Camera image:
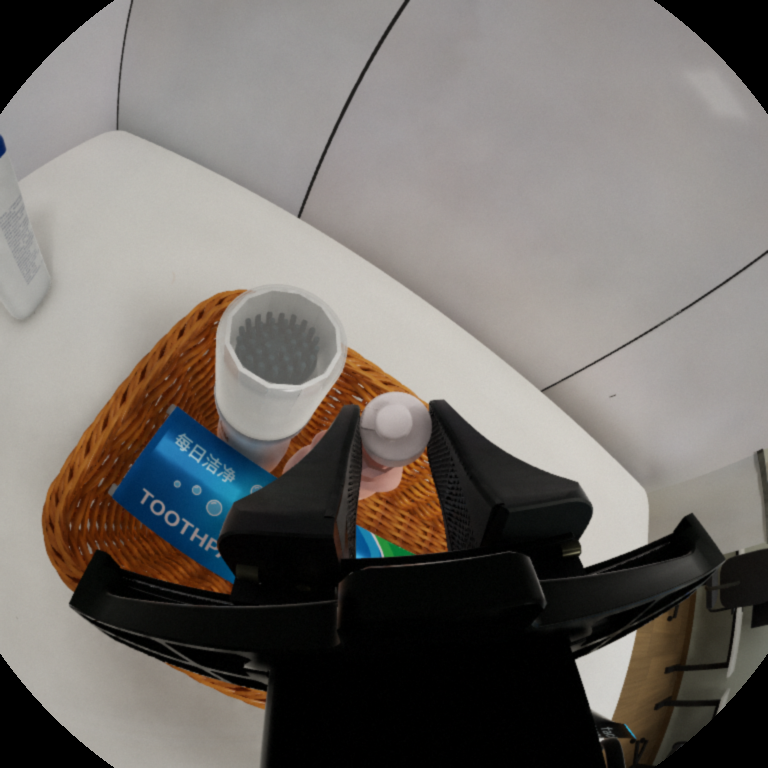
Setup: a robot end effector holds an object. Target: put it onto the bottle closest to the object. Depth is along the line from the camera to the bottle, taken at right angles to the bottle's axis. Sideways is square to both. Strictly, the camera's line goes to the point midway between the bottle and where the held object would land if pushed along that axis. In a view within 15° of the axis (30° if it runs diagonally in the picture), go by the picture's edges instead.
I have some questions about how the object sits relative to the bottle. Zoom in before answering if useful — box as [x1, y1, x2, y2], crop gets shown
[330, 400, 450, 520]
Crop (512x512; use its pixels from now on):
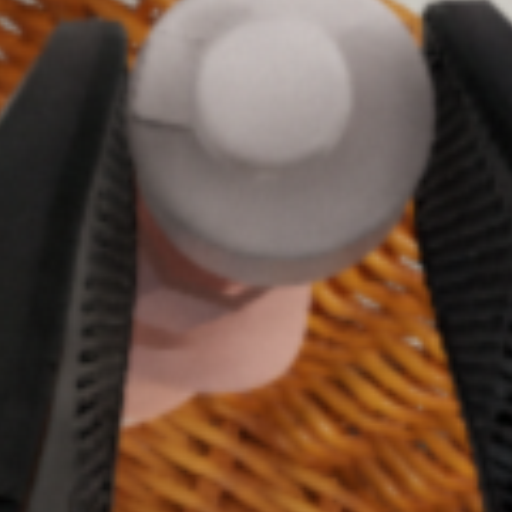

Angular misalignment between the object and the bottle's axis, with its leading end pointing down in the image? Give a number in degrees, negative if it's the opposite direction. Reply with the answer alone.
13

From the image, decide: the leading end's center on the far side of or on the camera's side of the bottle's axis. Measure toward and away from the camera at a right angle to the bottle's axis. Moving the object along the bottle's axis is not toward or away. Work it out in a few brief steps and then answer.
Leading end at (276, 152), bottle at (220, 209)
Gap along the axis ≈ 11.4 mm
Pushed straight on, it lands at (222, 184)
Its miss has a component of 14.0 px away from the camera
Scale that way ≈ 8.95 px/mm
Offset = 14.0 / 8.95 = 1.6 mm
Answer: far side

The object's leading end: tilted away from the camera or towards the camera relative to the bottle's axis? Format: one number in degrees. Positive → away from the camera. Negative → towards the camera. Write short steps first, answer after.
Leading end at (276, 152)
10 mm back along its center line: (279, 120)
If it were straight, that would be at (331, 120)
The difference has a component of 38.4 px towards the camera
At about 9.84 px/mm, that's 38.4 / 9.84 = 3.9 mm
Its tail end leans asin(3.9 / 10) = 23° that way, so its leading end points away from the camera
Answer: 23

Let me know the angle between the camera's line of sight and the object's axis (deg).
16°

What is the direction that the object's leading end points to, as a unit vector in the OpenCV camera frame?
[0.01, 0.42, 0.91]

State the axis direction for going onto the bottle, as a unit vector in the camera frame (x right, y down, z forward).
[-0.44, 0.41, 0.80]
